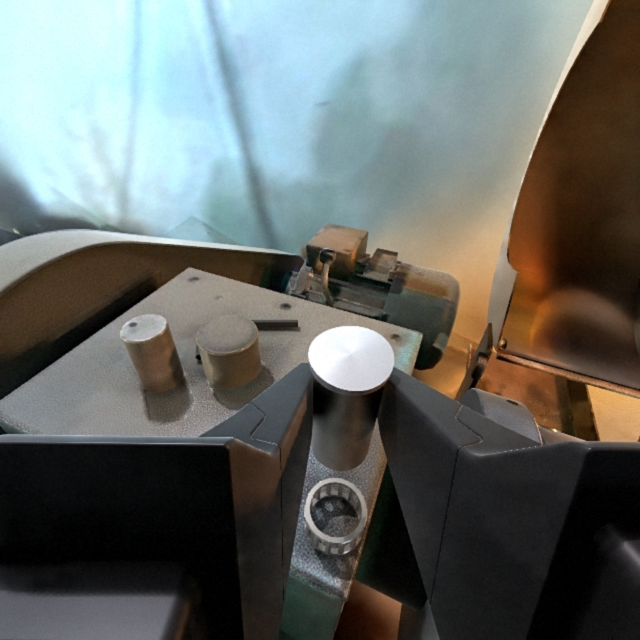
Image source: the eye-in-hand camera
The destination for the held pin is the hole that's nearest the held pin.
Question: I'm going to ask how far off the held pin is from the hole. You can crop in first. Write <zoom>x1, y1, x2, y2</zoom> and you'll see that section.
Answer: <zoom>210, 250, 560, 600</zoom>
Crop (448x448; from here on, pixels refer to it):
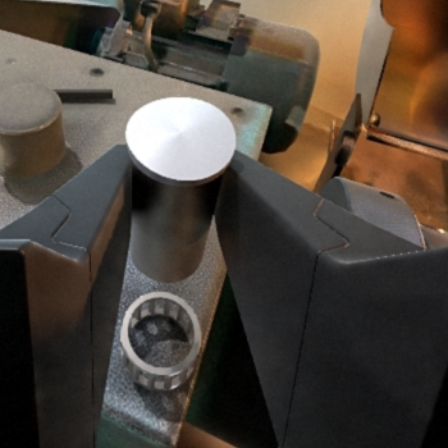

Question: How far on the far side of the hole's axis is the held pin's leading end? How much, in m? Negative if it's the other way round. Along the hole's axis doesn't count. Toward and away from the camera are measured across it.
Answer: 0.0069

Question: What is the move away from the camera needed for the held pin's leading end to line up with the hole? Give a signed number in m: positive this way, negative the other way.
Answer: -0.0069

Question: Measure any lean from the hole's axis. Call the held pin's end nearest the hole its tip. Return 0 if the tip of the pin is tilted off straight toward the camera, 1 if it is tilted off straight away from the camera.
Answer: 1

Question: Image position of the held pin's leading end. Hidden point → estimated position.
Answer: [166, 246]

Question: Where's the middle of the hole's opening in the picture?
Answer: [161, 330]

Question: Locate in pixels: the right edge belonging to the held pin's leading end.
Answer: [203, 253]

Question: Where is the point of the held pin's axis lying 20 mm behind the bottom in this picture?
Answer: [171, 205]

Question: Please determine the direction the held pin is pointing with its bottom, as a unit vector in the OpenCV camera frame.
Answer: [-0.02, 0.73, 0.68]

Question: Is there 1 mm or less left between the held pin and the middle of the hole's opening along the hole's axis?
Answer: No

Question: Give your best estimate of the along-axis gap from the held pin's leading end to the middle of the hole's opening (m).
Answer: 0.0349
